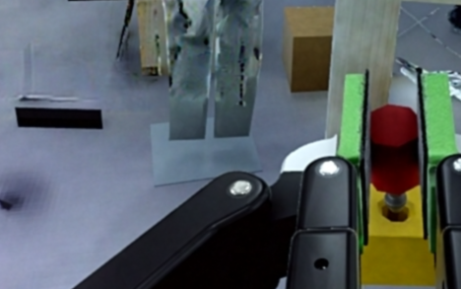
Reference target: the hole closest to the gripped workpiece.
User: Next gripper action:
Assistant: Tilt the gripped workpiece's tail end 6° to the right and 13° further from the camera, pivoting on its bottom. Move the gripped workpiece 0.0021 m further from the camera. Then push it straight in.
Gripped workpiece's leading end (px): x=396, y=208
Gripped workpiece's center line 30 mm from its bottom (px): x=393, y=143
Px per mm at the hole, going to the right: 3.1
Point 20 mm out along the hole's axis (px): x=403, y=157
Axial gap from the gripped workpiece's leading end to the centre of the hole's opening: 0.0020 m
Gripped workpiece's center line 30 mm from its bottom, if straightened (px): x=407, y=129
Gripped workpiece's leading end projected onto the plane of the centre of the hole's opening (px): x=395, y=213
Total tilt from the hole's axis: 15°
